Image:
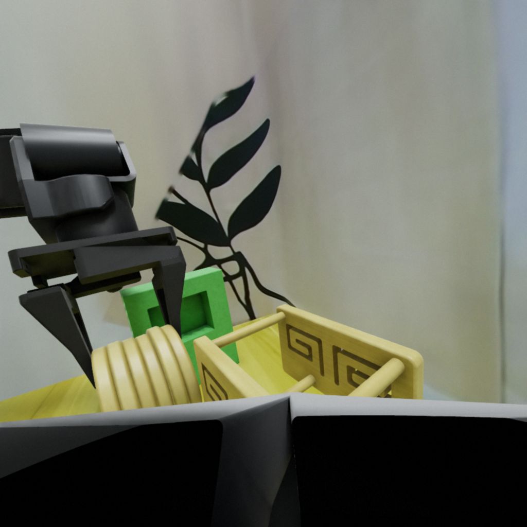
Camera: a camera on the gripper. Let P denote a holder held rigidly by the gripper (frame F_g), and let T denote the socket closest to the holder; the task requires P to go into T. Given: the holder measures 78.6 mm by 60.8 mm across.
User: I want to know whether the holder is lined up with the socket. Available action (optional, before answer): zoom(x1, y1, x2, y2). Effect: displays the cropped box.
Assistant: zoom(80, 240, 300, 460)
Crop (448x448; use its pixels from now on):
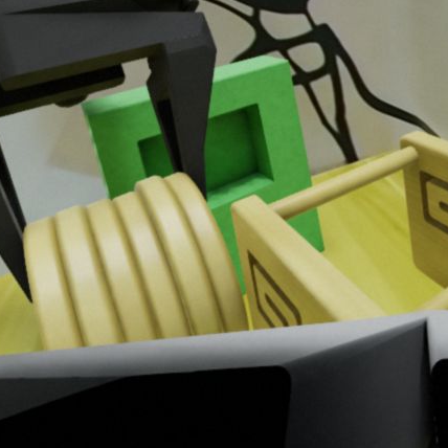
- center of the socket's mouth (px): (211, 163)
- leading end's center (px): (342, 233)
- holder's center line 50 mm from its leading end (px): (431, 303)
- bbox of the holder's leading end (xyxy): [228, 130, 427, 357]
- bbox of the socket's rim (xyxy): [136, 102, 274, 231]
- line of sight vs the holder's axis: 41 degrees
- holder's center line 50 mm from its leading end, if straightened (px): (432, 299)
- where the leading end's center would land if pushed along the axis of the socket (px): (209, 136)
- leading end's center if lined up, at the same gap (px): (345, 279)
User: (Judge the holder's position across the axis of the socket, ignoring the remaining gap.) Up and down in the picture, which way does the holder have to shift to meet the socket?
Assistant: Down
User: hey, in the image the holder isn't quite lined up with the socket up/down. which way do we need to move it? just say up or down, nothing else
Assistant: down
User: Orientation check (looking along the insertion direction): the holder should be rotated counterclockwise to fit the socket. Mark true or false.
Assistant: True
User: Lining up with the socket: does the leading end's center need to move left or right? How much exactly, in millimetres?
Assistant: right, 1.1 mm
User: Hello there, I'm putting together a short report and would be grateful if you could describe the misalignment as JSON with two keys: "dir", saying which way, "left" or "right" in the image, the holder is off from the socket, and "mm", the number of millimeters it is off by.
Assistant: {"dir": "left", "mm": 1.1}
